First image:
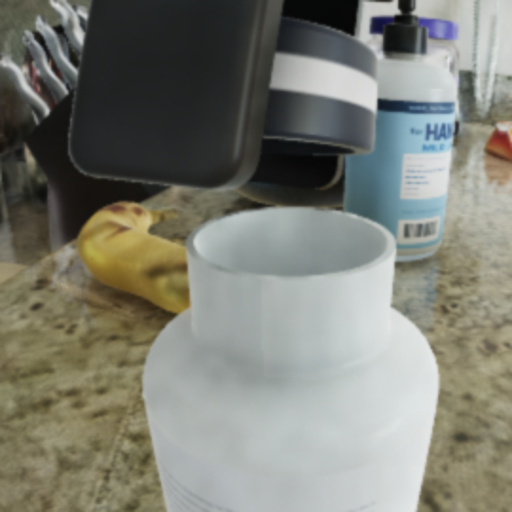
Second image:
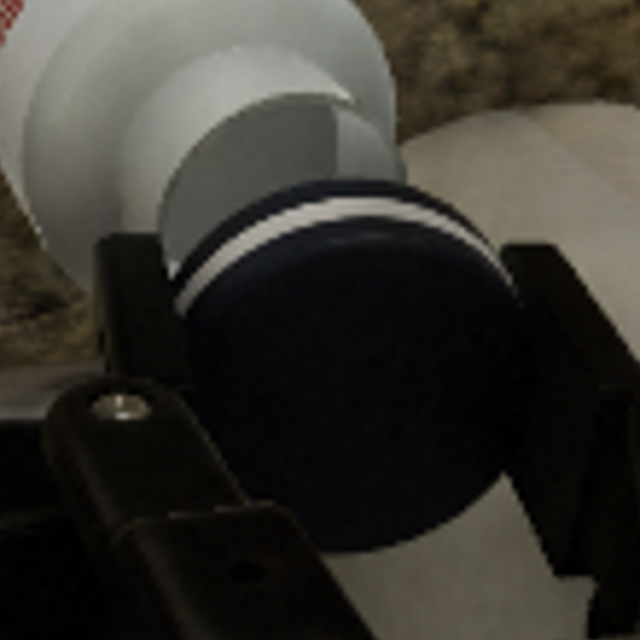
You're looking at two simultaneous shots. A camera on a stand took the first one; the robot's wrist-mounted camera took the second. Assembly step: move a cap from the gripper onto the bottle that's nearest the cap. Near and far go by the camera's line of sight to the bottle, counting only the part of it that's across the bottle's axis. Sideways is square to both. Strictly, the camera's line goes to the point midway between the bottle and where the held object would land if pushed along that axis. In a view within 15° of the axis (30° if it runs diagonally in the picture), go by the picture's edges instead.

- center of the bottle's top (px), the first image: [291, 236]
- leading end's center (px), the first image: [236, 145]
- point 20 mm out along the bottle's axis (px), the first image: [293, 104]
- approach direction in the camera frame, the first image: [-0.03, 0.89, 0.45]
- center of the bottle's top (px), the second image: [285, 220]
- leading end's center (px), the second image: [334, 339]
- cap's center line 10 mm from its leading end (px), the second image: [349, 387]
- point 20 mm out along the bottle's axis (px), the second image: [358, 300]
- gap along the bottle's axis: 13.7 mm
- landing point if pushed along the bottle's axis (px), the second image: [287, 283]
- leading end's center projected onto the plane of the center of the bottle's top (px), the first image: [238, 233]

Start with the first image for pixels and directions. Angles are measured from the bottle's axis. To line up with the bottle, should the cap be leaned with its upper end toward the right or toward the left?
Its upper end should be leaned toward the left.

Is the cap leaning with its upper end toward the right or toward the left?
Its upper end is leaning toward the right.

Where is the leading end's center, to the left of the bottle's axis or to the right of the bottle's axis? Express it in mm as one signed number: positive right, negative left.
-8.1

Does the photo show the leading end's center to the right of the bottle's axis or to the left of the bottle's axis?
left

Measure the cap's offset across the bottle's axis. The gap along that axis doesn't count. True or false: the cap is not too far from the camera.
False

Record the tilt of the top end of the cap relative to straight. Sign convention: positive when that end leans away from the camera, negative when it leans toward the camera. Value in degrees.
14°

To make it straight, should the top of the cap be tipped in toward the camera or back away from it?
It should be tipped 14 degrees in toward the camera.

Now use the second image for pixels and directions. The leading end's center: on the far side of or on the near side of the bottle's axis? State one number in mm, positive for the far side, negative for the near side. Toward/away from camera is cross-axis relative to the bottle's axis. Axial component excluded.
6.8

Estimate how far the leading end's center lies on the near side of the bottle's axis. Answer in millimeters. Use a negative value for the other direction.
-6.8
